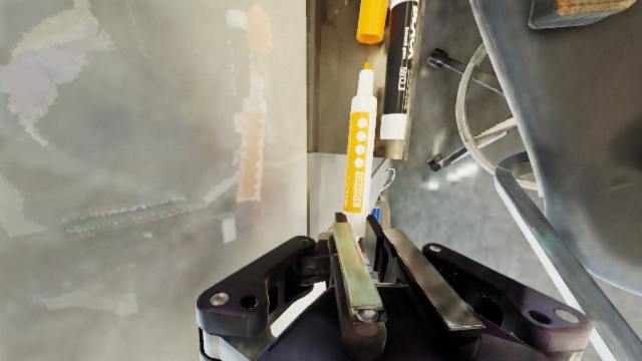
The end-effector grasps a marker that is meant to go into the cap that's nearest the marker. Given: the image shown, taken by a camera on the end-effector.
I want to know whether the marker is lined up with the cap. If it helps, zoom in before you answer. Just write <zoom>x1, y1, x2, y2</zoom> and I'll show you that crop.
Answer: <zoom>310, 0, 430, 120</zoom>
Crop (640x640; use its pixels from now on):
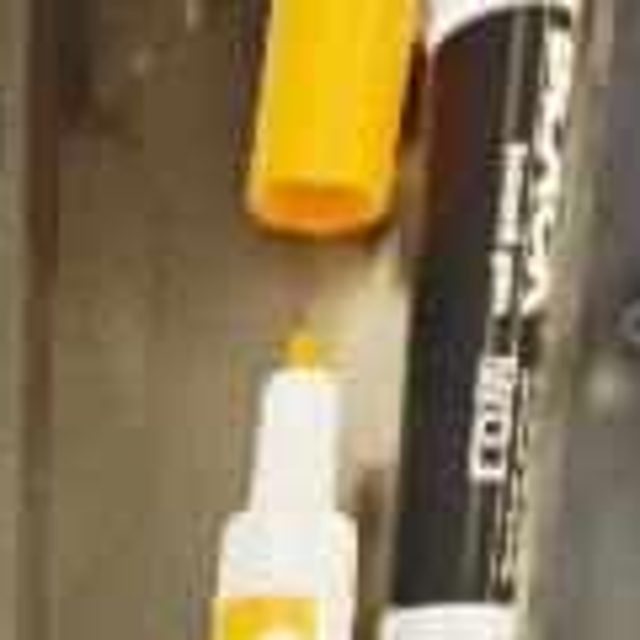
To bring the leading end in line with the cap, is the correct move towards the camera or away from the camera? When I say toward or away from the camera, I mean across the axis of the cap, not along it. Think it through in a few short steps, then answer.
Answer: Leading end at (306, 334), cap at (316, 206)
Gap along the axis ≈ 16.6 mm
Pushed straight in, it lands at (326, 192)
Its miss has a component of 15.2 px towards the camera
Scale that way ≈ 3.18 px/mm
Offset = 15.2 / 3.18 = 4.8 mm
Answer: away
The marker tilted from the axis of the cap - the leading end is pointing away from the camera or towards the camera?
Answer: away
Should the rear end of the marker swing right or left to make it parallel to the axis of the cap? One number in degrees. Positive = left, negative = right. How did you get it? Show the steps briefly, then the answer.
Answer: Leading end at (306, 334)
30 mm back along its center line: (287, 566)
If it were straight, that would be at (273, 577)
The difference has a component of 11.9 px right
At about 7.73 px/mm, that's 11.9 / 7.73 = 1.5 mm
Its rear end leans asin(1.5 / 30) = 3° that way, so its leading end points left
Answer: +3
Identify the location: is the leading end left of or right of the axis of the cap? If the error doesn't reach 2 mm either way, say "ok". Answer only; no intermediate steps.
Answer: ok
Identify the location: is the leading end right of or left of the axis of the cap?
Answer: right
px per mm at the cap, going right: 7.8
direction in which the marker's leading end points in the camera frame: [0.09, -1.00, 0.02]
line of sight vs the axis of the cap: 70°
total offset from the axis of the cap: 4.9 mm
